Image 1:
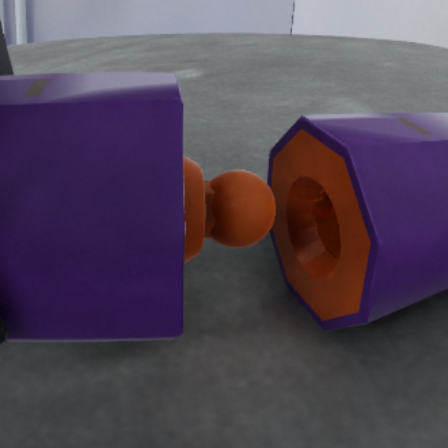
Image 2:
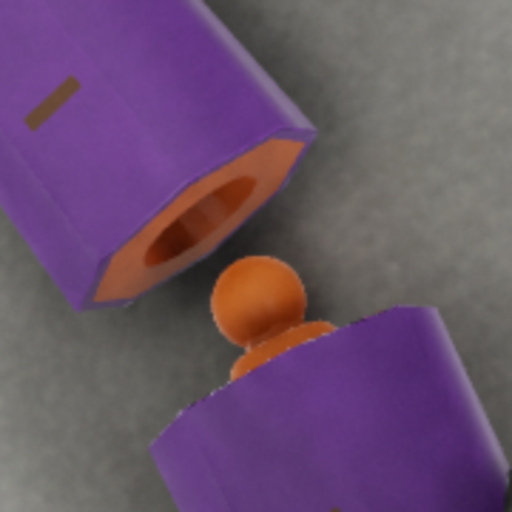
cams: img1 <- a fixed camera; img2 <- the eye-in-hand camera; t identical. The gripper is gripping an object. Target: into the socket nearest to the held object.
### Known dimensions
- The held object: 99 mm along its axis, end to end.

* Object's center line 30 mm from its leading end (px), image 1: x=63, y=211
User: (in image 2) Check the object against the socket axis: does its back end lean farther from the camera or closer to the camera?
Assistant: Closer
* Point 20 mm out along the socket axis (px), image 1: x=195, y=256
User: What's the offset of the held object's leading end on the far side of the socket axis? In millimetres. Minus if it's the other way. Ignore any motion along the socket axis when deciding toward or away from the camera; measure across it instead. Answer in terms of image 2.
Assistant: -7.3
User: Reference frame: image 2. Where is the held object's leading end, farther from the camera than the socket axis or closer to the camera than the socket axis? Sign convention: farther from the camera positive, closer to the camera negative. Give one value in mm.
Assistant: -7.3
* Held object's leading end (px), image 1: x=274, y=208
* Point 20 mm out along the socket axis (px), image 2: x=301, y=345
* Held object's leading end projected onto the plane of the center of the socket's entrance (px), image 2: x=194, y=206
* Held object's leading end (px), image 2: x=239, y=261
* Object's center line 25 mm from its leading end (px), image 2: x=331, y=452
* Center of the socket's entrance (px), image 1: x=311, y=228
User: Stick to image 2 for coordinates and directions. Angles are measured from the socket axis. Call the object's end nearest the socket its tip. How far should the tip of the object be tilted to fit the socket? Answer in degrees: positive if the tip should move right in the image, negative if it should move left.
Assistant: -13°
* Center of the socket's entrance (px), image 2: x=200, y=220
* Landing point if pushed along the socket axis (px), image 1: x=324, y=198
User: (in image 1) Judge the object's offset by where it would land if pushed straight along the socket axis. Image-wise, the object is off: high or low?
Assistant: High
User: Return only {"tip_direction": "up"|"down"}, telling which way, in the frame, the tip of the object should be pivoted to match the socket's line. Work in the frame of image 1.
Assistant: {"tip_direction": "up"}
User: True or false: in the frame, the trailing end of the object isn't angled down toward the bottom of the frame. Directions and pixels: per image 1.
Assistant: True
